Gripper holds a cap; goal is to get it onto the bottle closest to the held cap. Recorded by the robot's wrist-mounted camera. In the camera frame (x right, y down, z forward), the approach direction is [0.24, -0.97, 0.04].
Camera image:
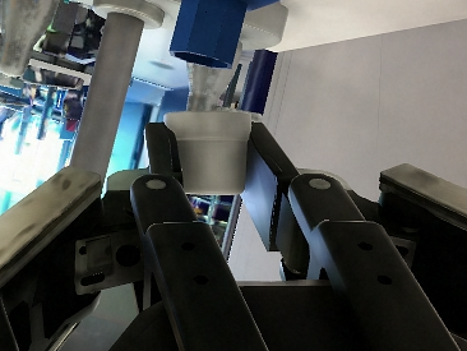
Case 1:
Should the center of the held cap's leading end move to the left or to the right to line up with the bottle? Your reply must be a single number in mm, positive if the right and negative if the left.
-5.6
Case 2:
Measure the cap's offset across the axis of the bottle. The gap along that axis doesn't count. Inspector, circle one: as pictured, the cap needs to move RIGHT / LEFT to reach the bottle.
Left
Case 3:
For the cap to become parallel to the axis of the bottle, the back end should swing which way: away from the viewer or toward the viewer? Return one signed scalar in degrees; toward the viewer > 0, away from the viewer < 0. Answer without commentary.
0
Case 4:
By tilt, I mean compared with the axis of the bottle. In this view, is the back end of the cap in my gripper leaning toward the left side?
No
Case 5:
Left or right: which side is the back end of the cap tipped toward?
Right
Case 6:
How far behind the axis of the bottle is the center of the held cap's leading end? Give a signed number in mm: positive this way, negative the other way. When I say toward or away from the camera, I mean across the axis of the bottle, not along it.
-0.4
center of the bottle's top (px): (200, 60)
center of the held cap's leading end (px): (207, 114)
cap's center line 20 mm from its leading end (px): (207, 182)
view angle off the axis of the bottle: 80°
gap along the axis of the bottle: 15.2 mm
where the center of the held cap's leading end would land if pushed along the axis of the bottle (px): (219, 64)
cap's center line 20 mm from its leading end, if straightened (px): (191, 180)
